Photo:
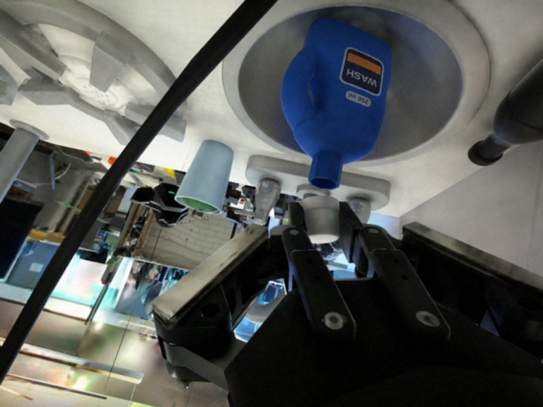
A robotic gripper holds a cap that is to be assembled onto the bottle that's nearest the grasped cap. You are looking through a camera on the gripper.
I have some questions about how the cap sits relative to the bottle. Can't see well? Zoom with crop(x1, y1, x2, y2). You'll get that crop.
crop(270, 160, 370, 260)
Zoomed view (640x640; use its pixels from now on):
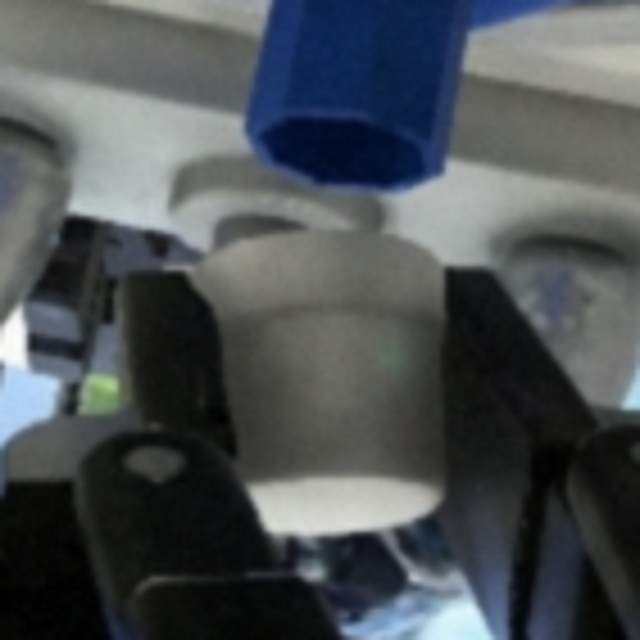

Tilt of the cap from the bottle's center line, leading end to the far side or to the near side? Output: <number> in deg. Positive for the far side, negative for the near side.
4

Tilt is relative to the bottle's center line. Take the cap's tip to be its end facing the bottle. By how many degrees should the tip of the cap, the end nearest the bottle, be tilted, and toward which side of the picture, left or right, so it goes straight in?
14° to the right

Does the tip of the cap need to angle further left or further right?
Further right

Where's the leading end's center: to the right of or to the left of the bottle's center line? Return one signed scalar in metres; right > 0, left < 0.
-0.001

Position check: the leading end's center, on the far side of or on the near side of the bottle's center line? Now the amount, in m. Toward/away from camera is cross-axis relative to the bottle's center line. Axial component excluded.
0.000 m

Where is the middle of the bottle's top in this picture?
(342, 153)

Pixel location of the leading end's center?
(310, 281)

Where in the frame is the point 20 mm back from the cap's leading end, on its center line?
(325, 477)

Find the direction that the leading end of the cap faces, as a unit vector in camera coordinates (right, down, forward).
[0.00, -0.92, 0.39]

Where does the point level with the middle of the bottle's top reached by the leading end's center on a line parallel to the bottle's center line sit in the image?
(335, 150)
